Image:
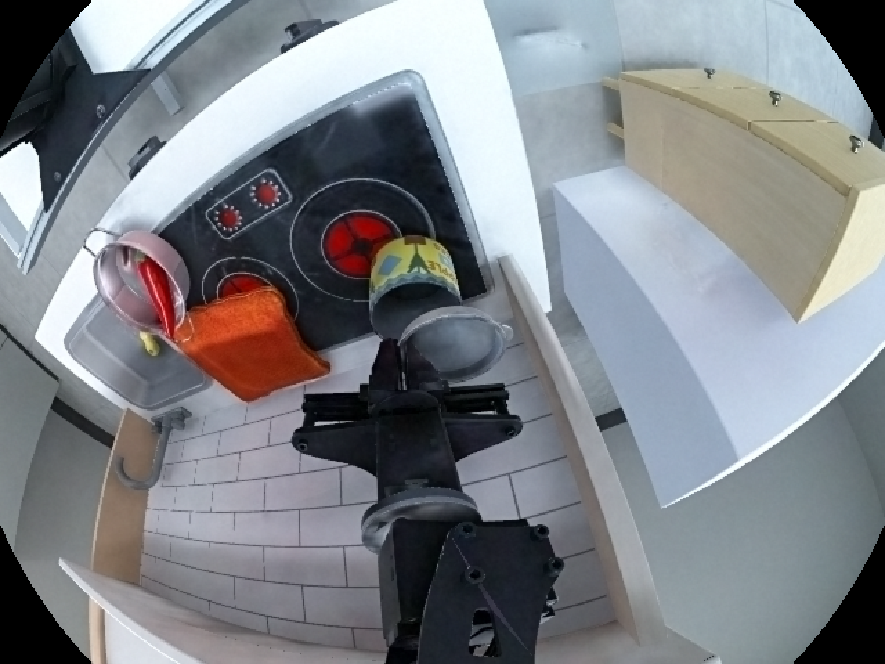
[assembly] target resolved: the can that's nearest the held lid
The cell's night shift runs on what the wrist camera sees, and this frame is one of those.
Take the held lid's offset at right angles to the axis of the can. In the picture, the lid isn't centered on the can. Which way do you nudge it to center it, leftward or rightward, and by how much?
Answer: Leftward, 17.9 mm

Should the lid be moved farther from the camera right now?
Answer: Yes
